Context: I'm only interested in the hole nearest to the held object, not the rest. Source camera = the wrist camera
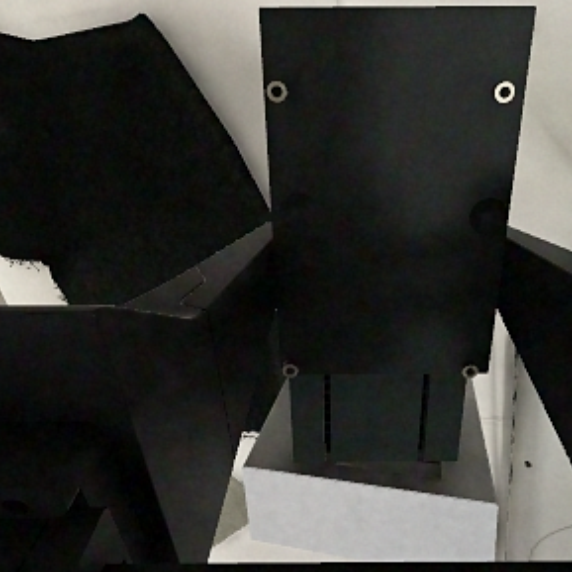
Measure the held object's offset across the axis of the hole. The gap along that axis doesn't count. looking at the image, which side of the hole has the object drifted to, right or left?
right
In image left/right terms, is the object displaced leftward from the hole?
No
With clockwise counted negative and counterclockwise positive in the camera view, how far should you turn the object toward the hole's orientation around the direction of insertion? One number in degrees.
-12°
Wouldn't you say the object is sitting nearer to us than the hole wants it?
Yes
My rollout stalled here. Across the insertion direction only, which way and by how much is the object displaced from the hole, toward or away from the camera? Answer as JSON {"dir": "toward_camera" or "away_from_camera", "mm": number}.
{"dir": "toward_camera", "mm": 9.7}
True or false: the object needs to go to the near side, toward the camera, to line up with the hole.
False
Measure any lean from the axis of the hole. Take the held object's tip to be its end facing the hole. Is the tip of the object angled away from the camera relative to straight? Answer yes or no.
yes
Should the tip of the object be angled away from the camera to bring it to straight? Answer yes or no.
no
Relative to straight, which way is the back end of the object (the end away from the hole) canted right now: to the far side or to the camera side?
Camera side
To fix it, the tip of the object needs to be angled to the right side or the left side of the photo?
It needs to be angled to the right side.
